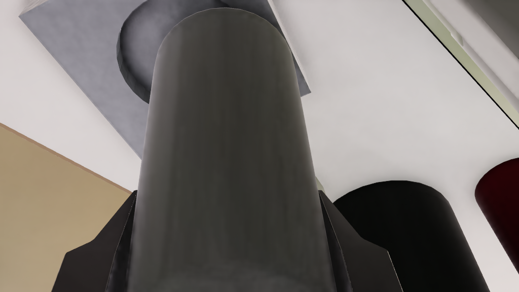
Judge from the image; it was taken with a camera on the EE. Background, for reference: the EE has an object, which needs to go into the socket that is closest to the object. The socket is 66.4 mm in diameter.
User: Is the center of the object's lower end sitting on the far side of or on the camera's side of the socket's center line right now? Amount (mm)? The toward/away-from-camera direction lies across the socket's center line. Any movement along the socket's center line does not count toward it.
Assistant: camera's side, 3.8 mm
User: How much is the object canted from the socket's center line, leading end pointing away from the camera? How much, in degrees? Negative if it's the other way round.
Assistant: 0.3
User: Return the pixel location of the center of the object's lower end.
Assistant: [225, 71]
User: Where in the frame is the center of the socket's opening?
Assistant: [188, 59]
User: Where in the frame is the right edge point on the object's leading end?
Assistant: [292, 73]
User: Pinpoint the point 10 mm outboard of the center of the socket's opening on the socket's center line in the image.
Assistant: [187, 69]
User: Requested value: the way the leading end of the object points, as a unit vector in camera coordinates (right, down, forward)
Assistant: [-0.07, -0.63, 0.78]
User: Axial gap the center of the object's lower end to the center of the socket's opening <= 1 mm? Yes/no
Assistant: no
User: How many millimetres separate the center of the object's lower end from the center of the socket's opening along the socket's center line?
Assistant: 17.0 mm
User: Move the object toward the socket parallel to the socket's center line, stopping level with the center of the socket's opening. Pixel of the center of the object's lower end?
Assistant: [224, 53]
